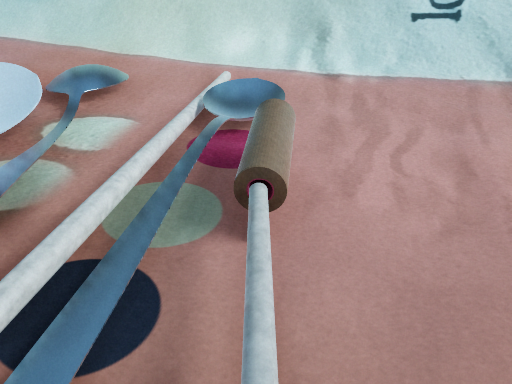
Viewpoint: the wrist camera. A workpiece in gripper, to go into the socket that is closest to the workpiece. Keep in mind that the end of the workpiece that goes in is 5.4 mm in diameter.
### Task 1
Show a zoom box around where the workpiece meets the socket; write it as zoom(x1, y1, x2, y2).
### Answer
zoom(180, 130, 310, 260)
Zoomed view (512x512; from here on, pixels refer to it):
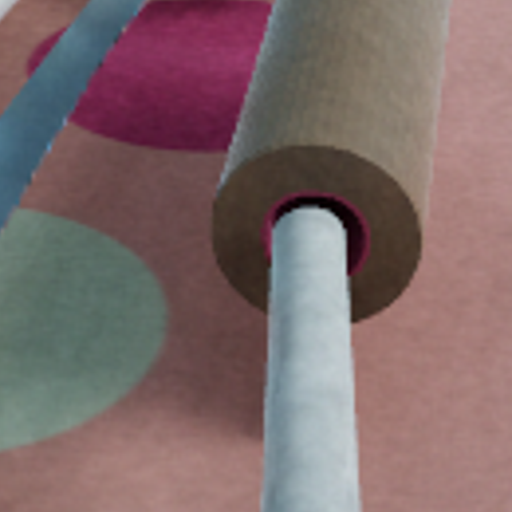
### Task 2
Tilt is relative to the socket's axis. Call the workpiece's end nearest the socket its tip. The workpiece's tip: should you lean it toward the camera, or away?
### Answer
away
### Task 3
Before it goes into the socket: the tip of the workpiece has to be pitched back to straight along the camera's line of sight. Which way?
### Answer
Away from the lens
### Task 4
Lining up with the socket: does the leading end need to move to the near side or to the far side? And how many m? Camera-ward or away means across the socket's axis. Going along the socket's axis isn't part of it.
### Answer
Far side, 0.0020 m
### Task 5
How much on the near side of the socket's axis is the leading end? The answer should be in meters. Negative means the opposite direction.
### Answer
0.0020
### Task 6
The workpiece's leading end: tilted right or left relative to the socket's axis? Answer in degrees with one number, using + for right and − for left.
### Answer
-7
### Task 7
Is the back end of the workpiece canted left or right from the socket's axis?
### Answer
Right
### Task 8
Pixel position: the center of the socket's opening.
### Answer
(315, 238)
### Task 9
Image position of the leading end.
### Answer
(308, 229)
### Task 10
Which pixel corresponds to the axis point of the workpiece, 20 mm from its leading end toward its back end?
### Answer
(310, 427)
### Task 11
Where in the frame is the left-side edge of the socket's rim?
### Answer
(266, 228)
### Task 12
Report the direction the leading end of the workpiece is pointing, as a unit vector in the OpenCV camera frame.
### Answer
[0.00, -0.55, 0.83]
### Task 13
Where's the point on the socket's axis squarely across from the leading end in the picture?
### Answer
(311, 257)
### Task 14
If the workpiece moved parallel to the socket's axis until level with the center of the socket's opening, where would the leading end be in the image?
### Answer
(312, 211)
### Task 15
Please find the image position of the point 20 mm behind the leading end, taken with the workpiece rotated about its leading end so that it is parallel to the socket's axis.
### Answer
(269, 413)
